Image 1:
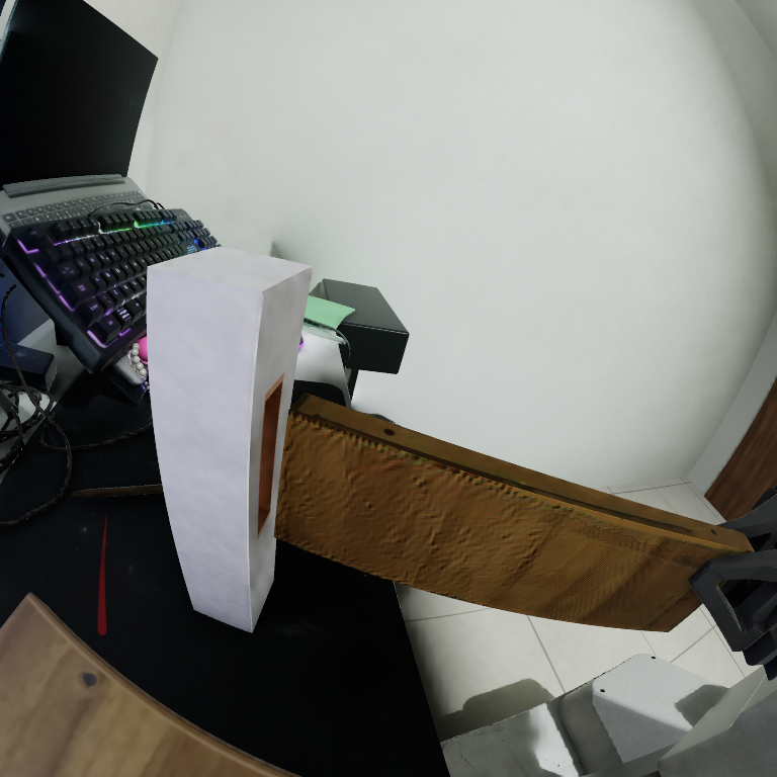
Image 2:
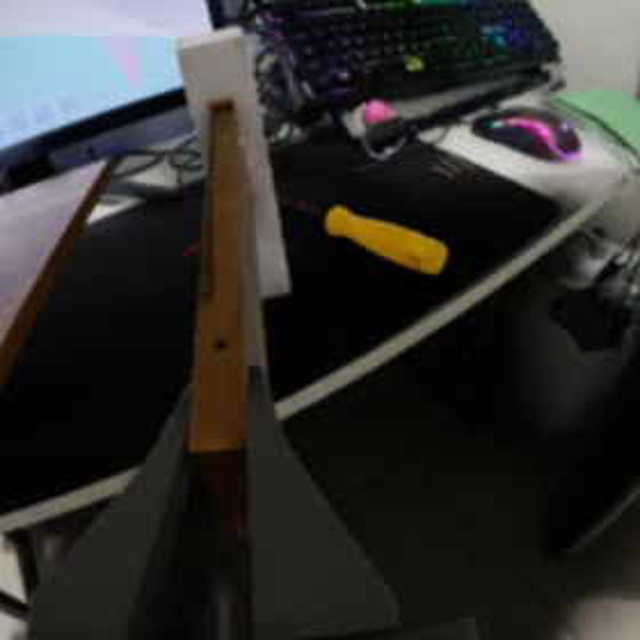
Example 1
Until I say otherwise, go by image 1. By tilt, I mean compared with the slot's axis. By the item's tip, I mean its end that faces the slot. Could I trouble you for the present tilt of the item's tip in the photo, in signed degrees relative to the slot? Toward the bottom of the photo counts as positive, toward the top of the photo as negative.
-4°

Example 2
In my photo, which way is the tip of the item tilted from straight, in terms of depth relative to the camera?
Away from the camera
